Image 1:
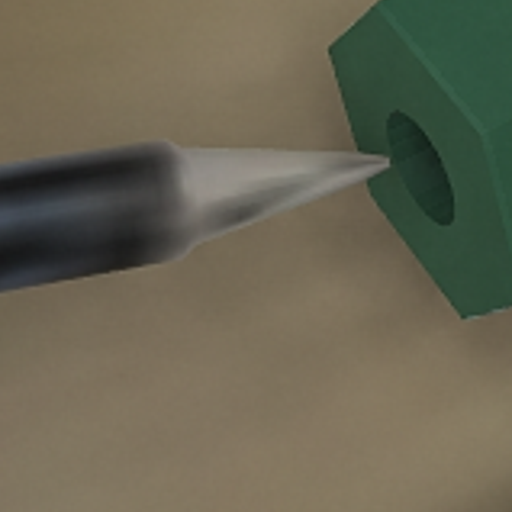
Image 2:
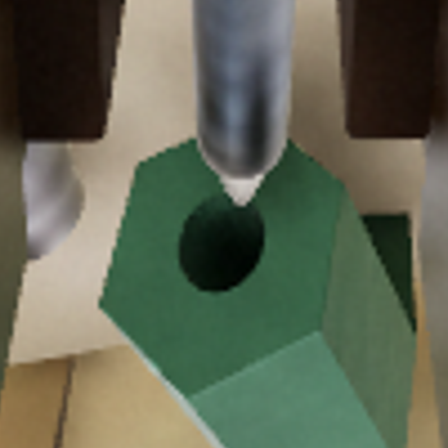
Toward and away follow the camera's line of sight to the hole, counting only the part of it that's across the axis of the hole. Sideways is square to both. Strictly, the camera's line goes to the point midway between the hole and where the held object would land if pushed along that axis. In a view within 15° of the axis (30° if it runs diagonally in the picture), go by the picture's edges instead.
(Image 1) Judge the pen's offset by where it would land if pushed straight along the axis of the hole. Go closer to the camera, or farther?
Closer.
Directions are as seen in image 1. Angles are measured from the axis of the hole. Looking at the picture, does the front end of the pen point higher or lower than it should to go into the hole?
lower
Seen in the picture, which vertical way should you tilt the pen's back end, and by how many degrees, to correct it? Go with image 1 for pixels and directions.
Down, 16°
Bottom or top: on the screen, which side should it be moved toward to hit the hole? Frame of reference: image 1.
bottom
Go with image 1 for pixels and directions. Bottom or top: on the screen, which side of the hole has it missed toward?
top
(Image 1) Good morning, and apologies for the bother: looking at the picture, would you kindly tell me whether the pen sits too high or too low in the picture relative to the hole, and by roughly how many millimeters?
Too high, by 2 mm
